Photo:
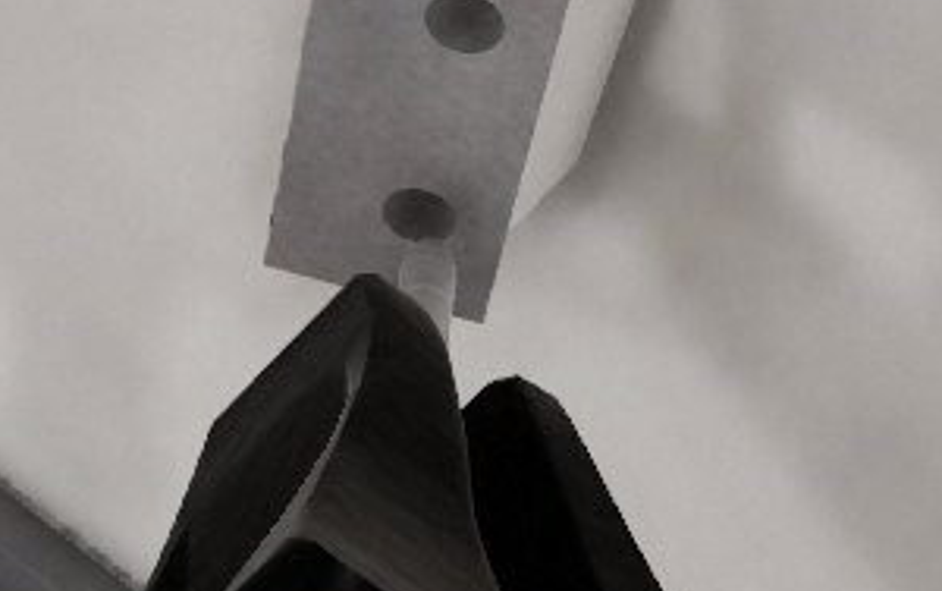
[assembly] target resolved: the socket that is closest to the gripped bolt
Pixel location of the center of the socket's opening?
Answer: (418, 216)
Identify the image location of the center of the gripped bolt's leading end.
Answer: (431, 245)
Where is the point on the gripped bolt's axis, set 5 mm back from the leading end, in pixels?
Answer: (427, 276)
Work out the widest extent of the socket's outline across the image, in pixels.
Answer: 77 px
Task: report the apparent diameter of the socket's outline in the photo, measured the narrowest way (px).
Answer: 52 px
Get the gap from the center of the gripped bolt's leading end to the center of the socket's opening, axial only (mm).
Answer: 3.6 mm
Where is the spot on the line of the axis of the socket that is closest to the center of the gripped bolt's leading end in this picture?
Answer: (412, 240)
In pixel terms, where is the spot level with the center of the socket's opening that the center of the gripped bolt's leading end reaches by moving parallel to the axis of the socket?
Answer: (438, 221)
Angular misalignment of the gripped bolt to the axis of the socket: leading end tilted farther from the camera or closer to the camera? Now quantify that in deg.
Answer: farther, 9 degrees
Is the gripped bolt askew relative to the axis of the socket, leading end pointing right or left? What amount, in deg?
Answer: left, 5 degrees
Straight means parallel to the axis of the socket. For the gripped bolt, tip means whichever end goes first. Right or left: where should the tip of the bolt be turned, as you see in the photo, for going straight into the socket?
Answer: right
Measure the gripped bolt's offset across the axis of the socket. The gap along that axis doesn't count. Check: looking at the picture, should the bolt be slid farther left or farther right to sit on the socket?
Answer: Farther left
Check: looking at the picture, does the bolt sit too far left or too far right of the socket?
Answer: Too far right
